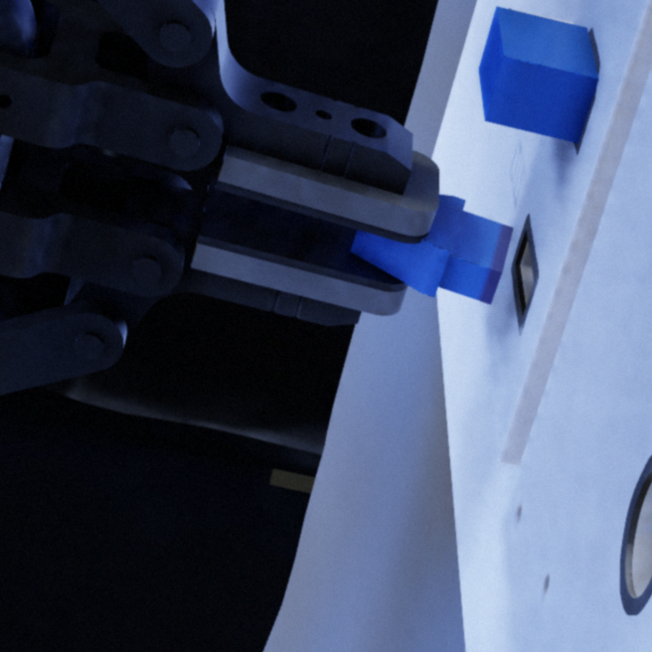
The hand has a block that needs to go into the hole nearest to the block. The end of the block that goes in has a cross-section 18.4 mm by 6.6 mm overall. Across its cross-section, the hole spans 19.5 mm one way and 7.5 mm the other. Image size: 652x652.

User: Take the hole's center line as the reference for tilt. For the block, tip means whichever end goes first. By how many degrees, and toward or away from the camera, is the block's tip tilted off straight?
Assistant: 8 degrees, toward the camera.
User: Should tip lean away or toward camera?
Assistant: away
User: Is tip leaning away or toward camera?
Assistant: toward
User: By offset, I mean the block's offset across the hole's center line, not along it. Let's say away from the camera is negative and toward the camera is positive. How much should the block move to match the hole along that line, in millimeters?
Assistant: -3.0 mm
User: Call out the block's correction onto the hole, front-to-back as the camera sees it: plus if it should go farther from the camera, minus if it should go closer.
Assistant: +3.0 mm
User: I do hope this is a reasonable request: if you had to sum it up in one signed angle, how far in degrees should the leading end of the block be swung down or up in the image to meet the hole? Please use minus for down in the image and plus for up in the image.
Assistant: +7°
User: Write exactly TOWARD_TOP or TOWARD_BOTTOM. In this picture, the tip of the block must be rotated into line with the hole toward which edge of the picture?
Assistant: TOWARD_TOP
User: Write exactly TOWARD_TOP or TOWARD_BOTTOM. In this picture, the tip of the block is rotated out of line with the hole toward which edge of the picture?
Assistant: TOWARD_BOTTOM
